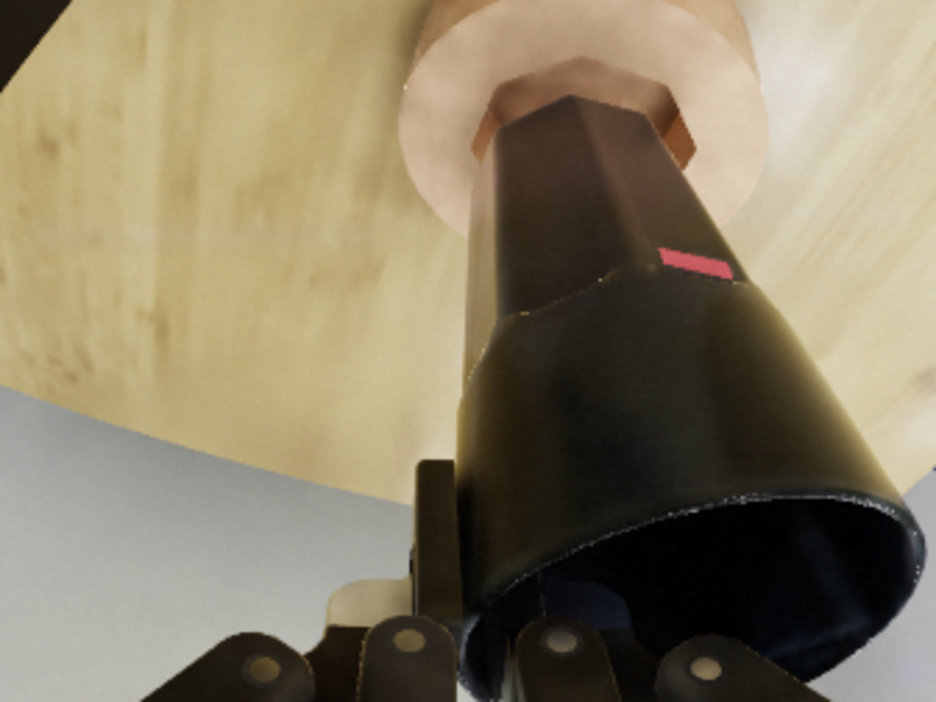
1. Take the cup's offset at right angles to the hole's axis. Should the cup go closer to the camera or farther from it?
Closer
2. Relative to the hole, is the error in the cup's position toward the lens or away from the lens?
Away from the lens
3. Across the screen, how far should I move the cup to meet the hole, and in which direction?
2.5 mm to the right
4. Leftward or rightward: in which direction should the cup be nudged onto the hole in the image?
Rightward
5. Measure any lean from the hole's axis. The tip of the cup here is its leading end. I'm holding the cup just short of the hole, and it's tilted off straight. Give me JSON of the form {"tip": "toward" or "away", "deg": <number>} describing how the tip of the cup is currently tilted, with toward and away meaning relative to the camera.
{"tip": "away", "deg": 9}
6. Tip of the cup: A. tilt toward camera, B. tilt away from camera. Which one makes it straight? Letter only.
A
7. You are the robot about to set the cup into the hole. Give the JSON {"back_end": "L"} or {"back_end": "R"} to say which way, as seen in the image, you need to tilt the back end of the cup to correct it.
{"back_end": "L"}
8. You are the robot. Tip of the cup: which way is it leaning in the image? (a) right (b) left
b
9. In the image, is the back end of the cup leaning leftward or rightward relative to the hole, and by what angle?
Rightward, 10°
